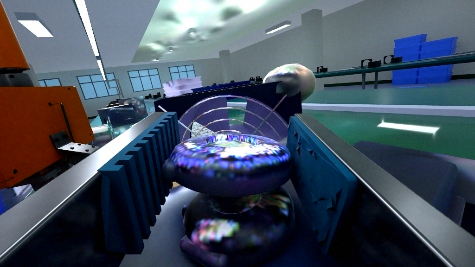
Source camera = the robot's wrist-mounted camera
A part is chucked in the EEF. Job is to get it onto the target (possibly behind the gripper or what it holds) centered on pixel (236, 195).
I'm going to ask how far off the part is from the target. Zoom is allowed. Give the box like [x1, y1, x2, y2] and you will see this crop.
[100, 57, 310, 267]
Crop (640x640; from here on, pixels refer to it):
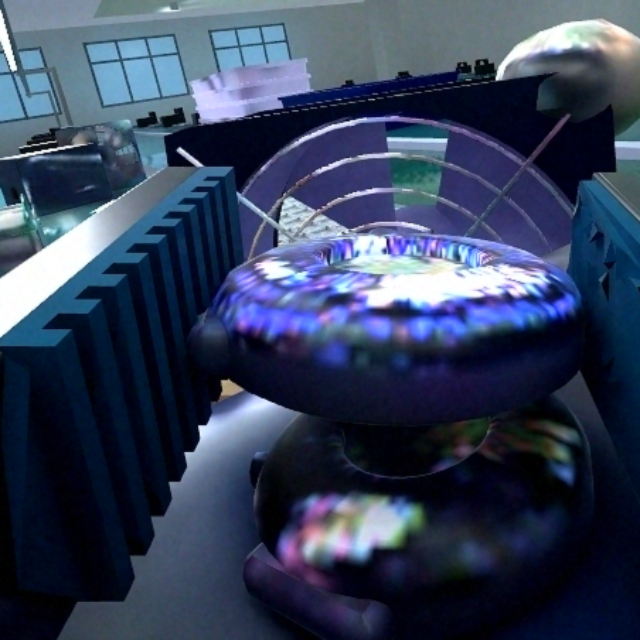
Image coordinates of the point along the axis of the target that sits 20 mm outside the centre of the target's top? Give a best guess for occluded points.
(390, 284)
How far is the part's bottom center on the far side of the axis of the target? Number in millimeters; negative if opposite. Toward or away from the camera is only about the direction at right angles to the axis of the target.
0
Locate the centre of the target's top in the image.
(414, 421)
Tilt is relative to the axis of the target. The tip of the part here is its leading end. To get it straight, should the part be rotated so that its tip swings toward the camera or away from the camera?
Away from the camera
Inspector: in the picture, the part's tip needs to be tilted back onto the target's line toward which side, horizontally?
Right
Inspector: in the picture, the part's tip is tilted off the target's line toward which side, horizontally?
Left
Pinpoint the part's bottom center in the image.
(400, 344)
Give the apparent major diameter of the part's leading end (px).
367 px
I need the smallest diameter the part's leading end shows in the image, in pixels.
143 px
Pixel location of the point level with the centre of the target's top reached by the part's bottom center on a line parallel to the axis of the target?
(414, 423)
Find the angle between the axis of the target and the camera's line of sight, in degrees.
56°
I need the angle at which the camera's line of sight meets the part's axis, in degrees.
69°
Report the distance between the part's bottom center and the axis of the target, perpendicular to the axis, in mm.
0 mm
